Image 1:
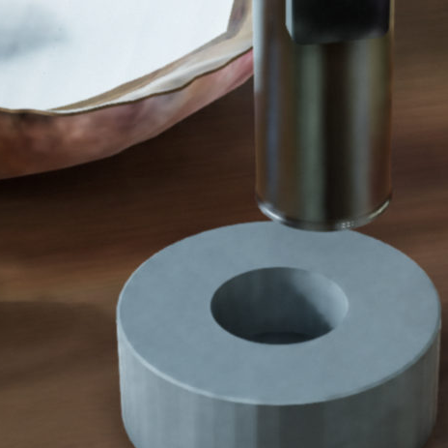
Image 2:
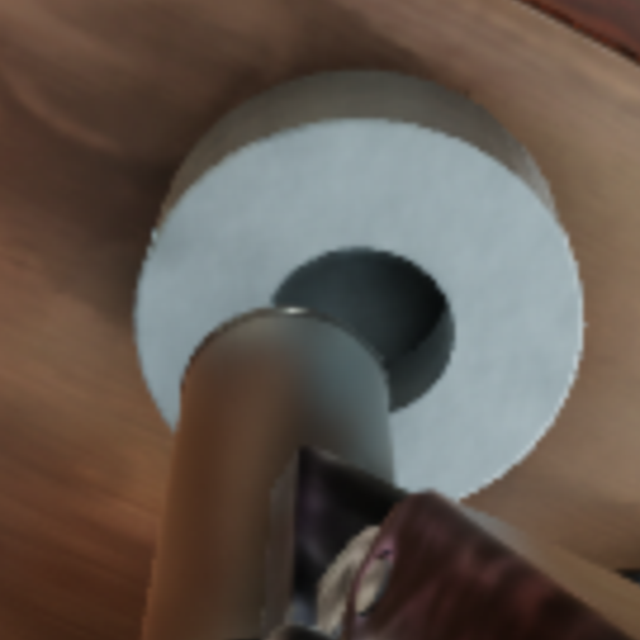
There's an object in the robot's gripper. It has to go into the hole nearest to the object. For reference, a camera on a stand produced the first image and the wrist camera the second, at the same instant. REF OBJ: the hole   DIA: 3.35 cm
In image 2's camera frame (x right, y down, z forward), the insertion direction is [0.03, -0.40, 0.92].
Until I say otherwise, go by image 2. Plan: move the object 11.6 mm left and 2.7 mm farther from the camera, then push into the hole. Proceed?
Not yet. That move goes the wrong way. Shift the object 11.6 mm right and 2.7 mm farther from the camera. Then push it straight in.
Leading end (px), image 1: (323,194)
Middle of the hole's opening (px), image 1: (279,304)
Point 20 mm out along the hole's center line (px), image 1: (278,235)
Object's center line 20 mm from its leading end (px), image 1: (323,122)
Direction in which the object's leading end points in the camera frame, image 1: [0.00, 0.83, 0.55]
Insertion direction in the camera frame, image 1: [-0.01, 0.85, 0.52]
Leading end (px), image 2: (285,399)
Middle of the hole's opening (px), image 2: (359,335)
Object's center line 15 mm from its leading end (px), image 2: (283,448)
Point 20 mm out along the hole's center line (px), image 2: (358,392)
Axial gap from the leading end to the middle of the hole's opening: 28.2 mm
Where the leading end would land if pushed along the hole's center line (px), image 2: (293,318)
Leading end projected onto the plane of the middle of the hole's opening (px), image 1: (322,292)
